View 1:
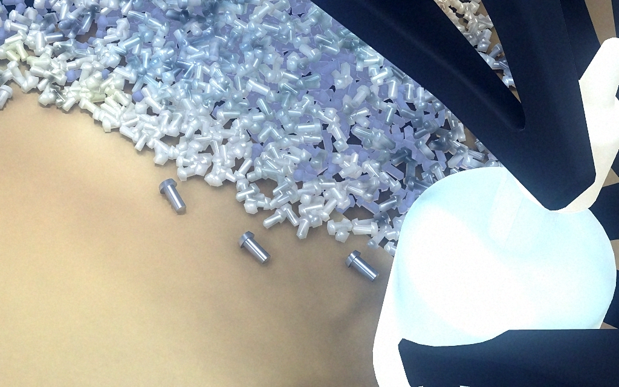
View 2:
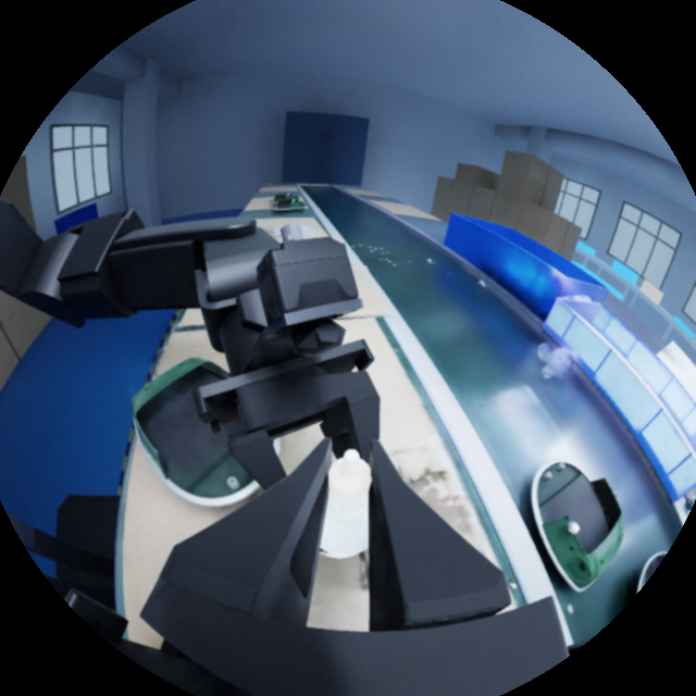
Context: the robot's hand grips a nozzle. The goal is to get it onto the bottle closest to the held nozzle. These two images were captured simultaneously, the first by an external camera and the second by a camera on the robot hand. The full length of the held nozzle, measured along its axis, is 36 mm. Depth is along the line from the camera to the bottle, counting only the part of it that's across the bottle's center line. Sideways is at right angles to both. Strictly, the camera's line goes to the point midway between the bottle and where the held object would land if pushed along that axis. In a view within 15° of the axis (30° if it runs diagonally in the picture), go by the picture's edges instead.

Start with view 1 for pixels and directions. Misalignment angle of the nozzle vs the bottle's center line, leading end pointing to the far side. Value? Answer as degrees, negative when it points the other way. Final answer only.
-4.5

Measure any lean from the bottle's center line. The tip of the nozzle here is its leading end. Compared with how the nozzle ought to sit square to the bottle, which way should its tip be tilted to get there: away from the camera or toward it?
Away from the camera

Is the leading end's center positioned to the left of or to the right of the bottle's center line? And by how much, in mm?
Right, 3.4 mm

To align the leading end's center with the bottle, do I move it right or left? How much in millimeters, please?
Left, 3.4 mm

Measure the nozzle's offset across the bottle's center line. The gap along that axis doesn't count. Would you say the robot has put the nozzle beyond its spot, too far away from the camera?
No

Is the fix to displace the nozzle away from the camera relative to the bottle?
Yes

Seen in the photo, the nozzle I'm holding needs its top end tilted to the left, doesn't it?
Yes

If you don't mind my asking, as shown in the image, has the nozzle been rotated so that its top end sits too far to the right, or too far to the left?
Its top end sits 4.0° too far to the right.
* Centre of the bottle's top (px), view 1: (538, 176)
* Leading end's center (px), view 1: (555, 179)
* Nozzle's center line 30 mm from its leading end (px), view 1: (610, 70)
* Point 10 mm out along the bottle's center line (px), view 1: (550, 143)
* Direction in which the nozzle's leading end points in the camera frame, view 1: [-0.22, 0.64, 0.74]
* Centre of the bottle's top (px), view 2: (352, 497)
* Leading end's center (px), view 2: (349, 490)
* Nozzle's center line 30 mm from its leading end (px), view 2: (348, 461)
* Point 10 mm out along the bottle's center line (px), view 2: (355, 490)
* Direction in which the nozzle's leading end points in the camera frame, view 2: [0.00, 0.77, 0.64]
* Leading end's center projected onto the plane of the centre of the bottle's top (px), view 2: (348, 491)
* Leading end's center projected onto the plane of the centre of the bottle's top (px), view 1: (553, 185)
